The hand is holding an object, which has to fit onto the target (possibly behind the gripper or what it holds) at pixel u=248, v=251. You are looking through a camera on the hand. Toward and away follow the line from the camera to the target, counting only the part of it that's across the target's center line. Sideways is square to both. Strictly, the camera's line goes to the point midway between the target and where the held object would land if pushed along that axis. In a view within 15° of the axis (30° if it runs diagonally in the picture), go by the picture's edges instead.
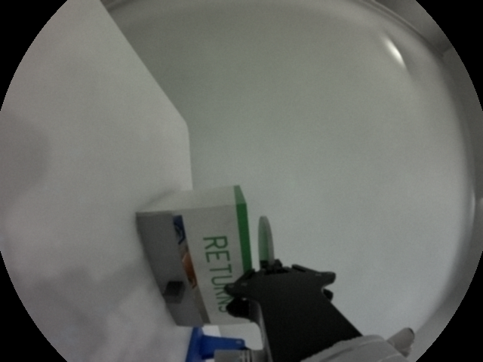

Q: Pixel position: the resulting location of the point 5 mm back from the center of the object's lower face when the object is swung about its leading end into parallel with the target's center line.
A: (266, 253)
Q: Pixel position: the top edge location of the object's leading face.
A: (259, 216)
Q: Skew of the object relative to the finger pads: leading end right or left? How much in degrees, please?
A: Hard to tell from this view: probably between 97.0° left and 45.0° left. I'd look again from closer, or from another side.
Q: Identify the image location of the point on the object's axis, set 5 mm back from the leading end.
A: (266, 254)
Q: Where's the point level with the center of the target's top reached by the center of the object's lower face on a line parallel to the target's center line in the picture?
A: (249, 256)
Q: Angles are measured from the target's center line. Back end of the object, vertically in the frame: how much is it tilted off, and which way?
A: 4.2°, down
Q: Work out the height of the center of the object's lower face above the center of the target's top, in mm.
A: 17.8
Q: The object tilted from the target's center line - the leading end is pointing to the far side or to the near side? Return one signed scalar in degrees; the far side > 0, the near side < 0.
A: 0.0
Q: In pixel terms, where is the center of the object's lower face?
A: (262, 254)
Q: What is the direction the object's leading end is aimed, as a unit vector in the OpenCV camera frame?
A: [-1.00, 0.04, -0.02]
